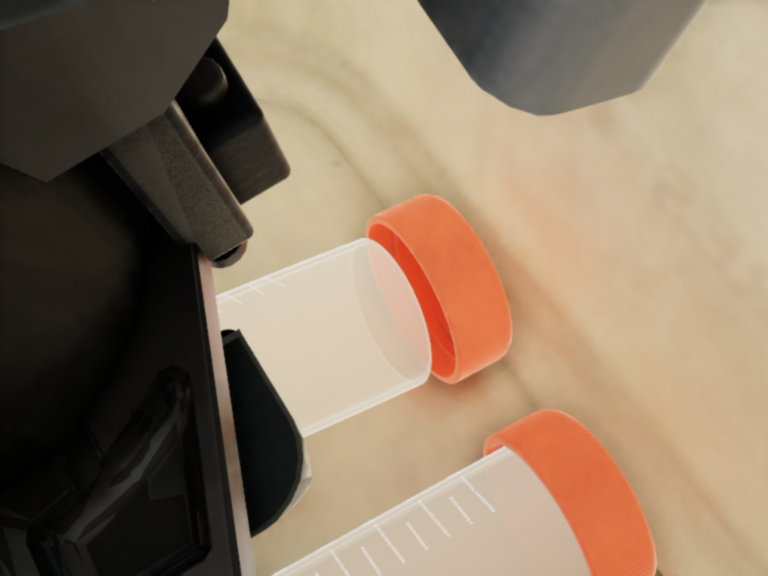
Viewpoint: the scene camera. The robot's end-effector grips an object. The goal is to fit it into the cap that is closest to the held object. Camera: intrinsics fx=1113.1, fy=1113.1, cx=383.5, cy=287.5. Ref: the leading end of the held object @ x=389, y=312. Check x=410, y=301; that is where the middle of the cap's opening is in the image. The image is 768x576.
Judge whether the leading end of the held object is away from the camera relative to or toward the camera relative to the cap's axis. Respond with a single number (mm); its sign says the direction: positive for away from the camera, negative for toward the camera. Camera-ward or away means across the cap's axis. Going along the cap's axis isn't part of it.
2.3
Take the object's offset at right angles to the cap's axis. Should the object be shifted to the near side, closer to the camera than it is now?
Yes
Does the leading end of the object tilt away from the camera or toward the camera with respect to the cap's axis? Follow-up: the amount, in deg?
Away, 7°
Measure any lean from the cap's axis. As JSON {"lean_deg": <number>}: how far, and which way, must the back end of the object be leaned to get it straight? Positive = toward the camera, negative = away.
{"lean_deg": -7}
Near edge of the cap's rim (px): x=433, y=289
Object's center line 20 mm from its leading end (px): x=295, y=351
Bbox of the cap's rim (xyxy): [368, 224, 455, 378]
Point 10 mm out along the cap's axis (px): x=364, y=324
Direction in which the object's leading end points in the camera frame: [0.86, -0.35, 0.37]
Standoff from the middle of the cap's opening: 4.1 mm
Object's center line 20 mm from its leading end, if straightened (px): x=295, y=358
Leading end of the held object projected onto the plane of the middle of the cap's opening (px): x=407, y=303
